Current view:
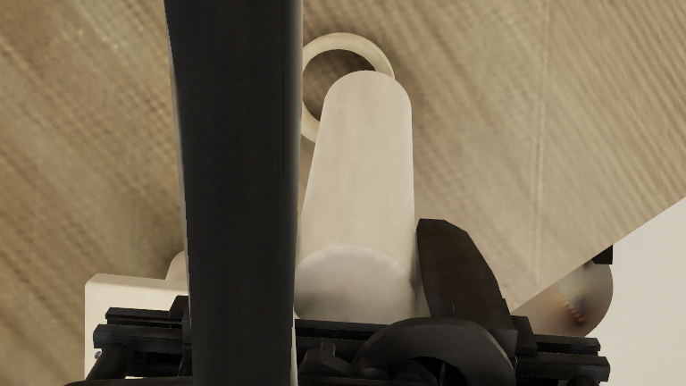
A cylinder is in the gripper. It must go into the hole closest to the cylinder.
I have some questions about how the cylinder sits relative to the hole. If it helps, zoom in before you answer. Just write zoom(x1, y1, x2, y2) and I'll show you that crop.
zoom(150, 30, 500, 380)
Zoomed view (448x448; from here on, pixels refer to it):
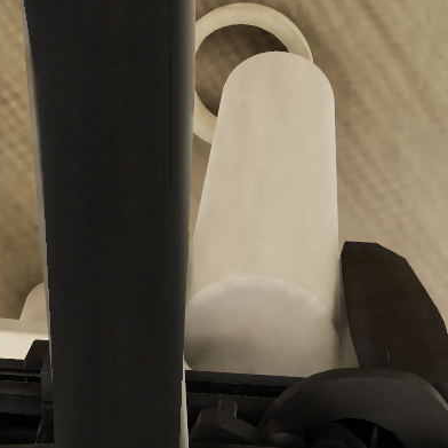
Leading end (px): (277, 103)
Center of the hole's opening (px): (241, 81)
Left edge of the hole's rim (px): (184, 80)
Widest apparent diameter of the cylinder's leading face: 112 px
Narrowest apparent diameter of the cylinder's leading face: 100 px
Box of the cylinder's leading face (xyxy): [222, 51, 334, 151]
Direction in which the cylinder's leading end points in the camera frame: [0.09, -0.57, 0.82]
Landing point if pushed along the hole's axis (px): (280, 90)
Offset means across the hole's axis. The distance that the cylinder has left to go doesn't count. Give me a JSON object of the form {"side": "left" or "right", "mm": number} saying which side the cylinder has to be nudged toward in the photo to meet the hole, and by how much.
{"side": "left", "mm": 11.1}
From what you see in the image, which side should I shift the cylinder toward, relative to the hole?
The left
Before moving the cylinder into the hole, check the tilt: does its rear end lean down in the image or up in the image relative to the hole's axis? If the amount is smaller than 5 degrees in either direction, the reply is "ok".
Down
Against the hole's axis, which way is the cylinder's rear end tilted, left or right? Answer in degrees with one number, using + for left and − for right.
+1
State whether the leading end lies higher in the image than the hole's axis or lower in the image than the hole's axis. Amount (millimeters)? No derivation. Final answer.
Lower, 2.3 mm
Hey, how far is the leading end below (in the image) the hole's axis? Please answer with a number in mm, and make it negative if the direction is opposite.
+2.3
